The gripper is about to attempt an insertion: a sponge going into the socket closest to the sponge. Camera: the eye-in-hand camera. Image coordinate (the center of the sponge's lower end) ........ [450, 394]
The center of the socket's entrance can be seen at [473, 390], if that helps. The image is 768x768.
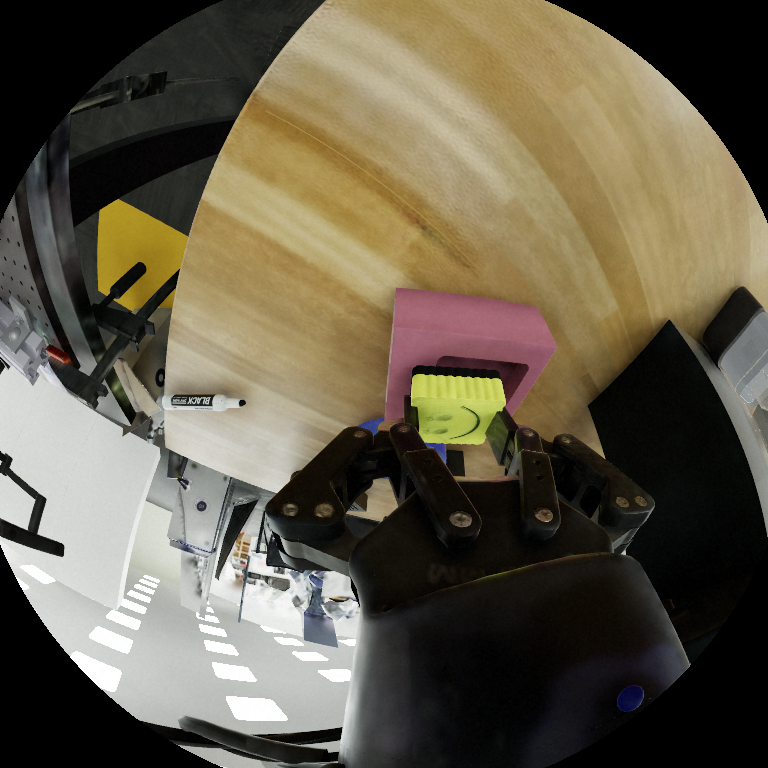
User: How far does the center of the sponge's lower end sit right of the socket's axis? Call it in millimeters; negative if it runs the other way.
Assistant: -14.4

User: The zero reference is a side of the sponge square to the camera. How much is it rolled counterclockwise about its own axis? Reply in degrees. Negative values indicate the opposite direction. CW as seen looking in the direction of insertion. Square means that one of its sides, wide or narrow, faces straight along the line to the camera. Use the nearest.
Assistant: -12

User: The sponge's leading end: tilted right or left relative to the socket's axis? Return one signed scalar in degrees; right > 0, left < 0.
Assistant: 1

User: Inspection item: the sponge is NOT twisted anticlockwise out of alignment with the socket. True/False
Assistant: False

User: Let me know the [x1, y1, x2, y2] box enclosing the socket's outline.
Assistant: [422, 354, 531, 417]

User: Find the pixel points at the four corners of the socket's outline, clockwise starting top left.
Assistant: [438, 354], [531, 364], [498, 417], [422, 413]

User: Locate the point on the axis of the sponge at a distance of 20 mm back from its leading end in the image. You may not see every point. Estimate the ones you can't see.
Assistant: [452, 422]

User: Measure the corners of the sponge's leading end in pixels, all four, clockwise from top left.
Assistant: [412, 364], [501, 369], [479, 417], [407, 414]

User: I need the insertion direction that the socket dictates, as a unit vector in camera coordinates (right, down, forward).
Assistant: [0.05, -0.78, 0.63]

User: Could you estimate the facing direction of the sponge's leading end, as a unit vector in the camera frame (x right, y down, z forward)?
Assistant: [0.08, -0.78, 0.62]

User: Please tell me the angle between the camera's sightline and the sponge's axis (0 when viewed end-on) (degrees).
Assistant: 54 deg

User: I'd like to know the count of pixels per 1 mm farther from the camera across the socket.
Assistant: 1.0

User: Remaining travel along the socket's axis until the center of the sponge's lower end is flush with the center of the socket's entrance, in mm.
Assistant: 1.4 mm

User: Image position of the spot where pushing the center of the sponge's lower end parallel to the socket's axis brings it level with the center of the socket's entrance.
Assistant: [450, 392]
